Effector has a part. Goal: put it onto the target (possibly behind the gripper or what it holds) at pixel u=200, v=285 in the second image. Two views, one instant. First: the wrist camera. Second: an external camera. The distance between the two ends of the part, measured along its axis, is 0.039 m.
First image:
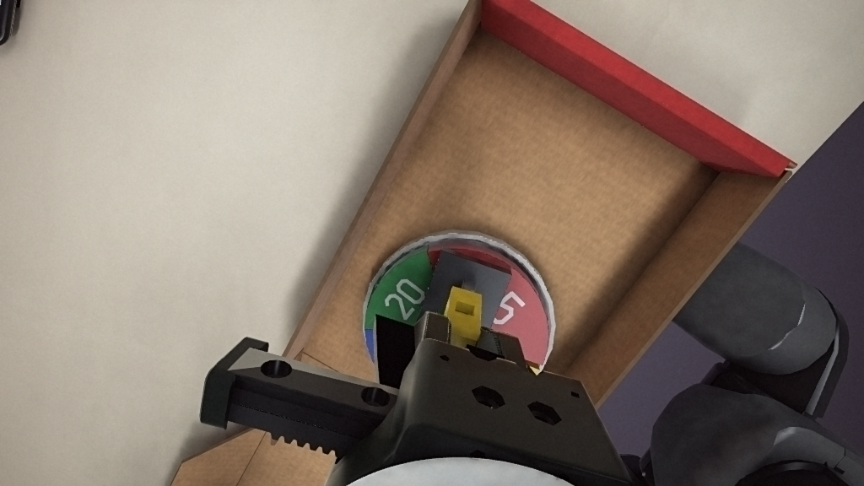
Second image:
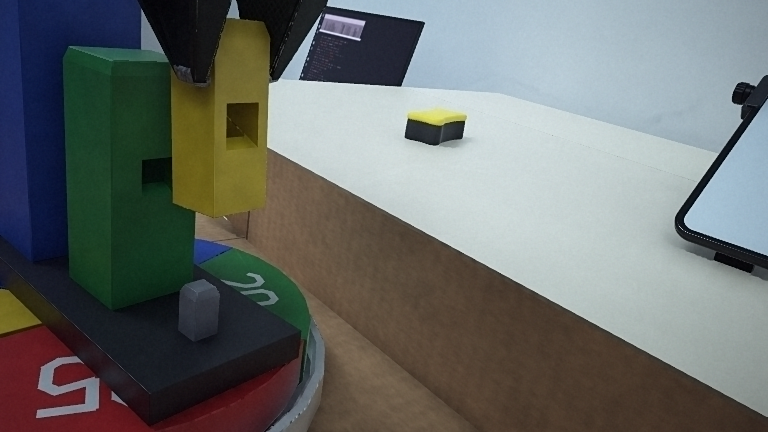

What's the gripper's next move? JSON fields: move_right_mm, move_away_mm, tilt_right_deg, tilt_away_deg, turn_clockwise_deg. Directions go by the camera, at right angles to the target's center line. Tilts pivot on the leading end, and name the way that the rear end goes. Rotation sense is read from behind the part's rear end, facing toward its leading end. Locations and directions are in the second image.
{"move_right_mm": -3.2, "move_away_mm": 0.1, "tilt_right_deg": 3, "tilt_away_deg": -4, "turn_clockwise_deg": 3}
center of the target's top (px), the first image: (467, 293)
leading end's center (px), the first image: (463, 303)
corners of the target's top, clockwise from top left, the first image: (464, 286), (474, 290), (471, 300), (460, 296)
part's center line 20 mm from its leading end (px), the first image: (460, 324)
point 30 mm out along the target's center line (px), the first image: (466, 318)
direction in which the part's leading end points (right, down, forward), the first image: [0.13, -0.31, 0.94]
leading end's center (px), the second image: (219, 205)
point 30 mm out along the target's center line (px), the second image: (206, 156)
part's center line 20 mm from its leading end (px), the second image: (220, 112)
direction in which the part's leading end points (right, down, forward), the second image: [-0.08, 0.96, 0.28]
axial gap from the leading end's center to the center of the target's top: 1.93 cm
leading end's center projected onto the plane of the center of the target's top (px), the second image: (215, 285)
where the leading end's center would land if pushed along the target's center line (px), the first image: (464, 288)
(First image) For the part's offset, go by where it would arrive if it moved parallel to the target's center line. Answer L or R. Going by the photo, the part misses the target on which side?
L
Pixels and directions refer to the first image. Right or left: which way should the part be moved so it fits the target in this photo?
right
